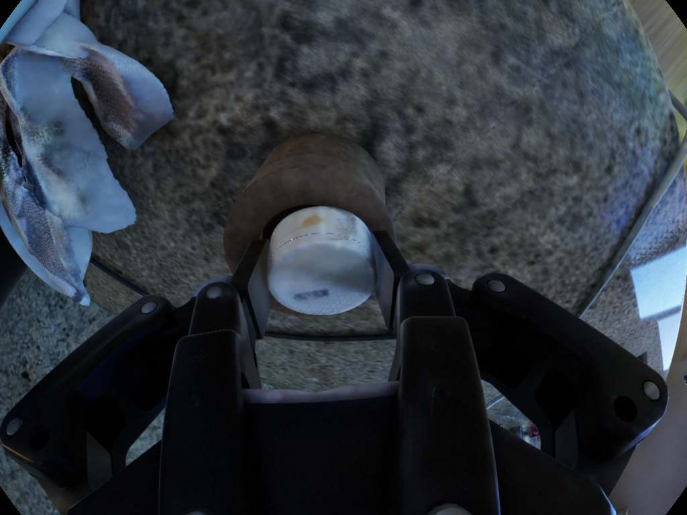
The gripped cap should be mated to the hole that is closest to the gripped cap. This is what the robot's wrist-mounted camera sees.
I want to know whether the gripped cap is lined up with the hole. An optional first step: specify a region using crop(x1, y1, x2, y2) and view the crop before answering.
crop(200, 110, 440, 350)
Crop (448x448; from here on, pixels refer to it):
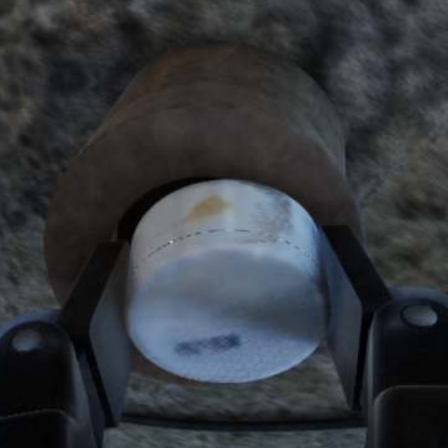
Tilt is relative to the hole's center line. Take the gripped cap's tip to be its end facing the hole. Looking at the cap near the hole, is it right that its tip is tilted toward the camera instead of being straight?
Yes
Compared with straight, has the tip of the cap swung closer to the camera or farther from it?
closer
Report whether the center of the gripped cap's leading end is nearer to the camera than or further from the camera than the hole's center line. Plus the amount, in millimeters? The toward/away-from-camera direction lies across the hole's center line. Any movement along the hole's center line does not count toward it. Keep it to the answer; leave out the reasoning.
Nearer, 5.2 mm
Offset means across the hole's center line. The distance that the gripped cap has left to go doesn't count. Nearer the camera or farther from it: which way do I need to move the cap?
Farther from it.
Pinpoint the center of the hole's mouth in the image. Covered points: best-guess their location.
(203, 267)
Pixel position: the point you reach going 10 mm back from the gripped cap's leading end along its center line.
(227, 291)
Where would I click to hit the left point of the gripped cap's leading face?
(131, 257)
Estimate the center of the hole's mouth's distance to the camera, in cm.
12.0 cm
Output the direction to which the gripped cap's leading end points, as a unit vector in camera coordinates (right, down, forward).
[-0.07, -0.70, 0.71]
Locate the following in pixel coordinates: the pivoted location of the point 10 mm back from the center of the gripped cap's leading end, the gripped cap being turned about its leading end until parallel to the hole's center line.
(226, 283)
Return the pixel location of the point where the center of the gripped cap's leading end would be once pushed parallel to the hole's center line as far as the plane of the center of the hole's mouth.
(226, 247)
